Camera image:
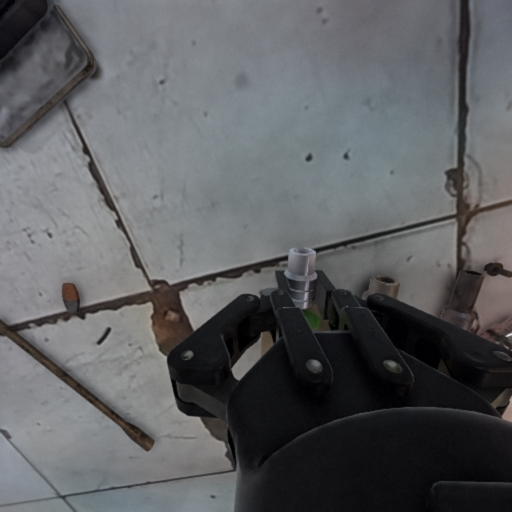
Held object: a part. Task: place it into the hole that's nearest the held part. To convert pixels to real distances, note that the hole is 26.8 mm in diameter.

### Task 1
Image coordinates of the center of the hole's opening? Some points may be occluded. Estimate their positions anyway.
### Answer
(302, 318)
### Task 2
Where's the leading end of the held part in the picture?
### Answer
(298, 300)
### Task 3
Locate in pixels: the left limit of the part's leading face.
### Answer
(282, 298)
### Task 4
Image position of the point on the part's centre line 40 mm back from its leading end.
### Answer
(302, 253)
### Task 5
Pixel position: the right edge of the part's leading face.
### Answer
(315, 302)
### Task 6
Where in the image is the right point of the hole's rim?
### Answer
(319, 321)
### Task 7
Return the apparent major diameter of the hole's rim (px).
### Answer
34 px
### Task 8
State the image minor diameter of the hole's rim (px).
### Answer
19 px
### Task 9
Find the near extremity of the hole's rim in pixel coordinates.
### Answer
(301, 329)
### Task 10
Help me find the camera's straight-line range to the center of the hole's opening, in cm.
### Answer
17.7 cm
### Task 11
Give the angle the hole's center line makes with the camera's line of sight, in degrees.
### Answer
56°
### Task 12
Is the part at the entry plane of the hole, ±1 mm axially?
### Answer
No
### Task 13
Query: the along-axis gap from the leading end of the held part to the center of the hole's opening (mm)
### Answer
13.9 mm
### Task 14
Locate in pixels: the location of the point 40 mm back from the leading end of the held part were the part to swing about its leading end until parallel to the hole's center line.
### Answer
(302, 253)
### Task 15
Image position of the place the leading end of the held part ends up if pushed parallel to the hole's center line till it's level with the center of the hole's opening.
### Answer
(297, 315)
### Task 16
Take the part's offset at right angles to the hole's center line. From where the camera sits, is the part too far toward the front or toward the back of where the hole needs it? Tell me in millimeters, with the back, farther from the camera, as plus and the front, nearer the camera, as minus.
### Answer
+4.0 mm
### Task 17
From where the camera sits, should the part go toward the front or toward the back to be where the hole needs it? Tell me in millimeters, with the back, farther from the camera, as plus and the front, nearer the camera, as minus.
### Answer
-4.0 mm
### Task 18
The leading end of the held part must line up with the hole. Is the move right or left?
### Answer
Right
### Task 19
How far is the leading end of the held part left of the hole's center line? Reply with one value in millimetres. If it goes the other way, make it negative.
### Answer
3.8
